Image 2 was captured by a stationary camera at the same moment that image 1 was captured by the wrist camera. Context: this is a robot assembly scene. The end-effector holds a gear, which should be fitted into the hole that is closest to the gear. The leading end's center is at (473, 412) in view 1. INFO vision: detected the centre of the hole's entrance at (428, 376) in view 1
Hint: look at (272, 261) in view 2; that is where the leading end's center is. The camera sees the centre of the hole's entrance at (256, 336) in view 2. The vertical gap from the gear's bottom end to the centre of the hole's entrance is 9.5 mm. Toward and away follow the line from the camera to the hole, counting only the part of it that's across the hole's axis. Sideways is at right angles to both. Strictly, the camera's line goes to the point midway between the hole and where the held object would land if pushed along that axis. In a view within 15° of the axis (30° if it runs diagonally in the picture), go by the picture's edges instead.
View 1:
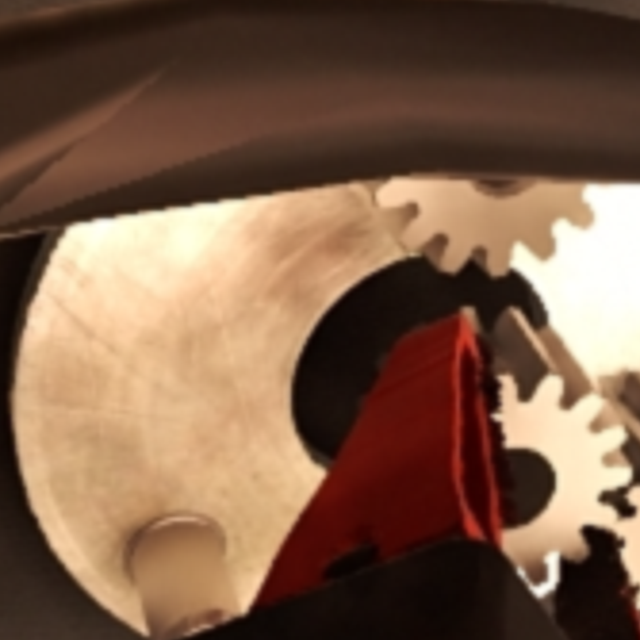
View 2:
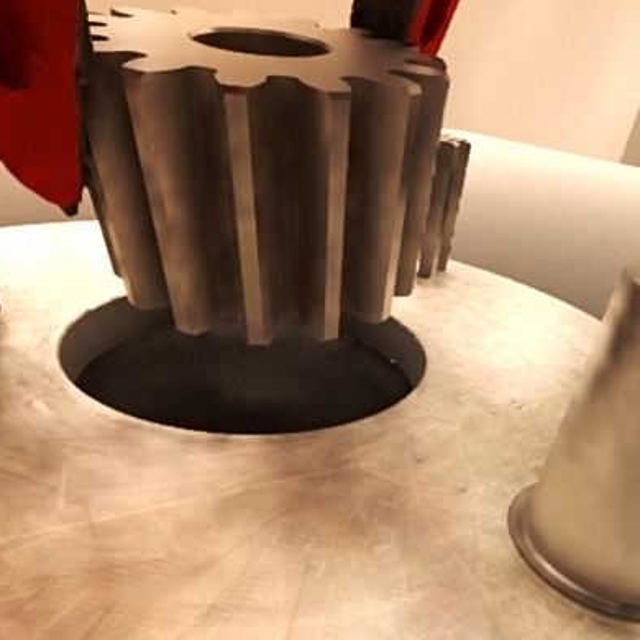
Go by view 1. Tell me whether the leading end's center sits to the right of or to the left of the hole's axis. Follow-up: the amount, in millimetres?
2.6 mm right
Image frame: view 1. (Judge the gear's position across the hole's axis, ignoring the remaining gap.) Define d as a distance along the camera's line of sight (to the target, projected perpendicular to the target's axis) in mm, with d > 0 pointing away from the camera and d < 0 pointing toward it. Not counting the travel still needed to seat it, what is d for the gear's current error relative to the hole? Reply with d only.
5.2
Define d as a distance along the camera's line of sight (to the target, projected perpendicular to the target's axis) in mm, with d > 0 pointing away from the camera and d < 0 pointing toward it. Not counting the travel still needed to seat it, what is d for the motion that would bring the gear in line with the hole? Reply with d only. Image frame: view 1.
-5.2
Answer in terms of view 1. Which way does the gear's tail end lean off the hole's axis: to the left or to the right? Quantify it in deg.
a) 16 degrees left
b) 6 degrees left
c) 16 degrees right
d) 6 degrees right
b
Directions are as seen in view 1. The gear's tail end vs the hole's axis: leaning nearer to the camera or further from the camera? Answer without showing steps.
nearer
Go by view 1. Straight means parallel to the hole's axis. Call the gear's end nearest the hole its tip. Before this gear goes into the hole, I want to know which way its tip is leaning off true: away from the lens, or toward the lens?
Away from the lens
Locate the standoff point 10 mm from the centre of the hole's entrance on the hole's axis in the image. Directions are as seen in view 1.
(448, 405)
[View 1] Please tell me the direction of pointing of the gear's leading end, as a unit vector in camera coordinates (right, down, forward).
[-0.29, -0.37, 0.88]
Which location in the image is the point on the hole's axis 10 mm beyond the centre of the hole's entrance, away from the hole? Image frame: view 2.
(255, 268)
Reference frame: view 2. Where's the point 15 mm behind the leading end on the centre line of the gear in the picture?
(267, 148)
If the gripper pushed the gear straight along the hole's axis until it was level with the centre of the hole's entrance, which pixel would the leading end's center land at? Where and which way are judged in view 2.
(272, 323)
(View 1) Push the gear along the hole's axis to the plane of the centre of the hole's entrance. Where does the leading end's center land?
(452, 385)
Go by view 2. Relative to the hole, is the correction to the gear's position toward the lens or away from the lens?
Toward the lens
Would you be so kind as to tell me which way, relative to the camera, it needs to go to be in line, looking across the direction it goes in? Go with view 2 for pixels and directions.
Toward the camera
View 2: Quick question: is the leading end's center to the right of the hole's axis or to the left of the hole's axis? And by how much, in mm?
2.4 mm right
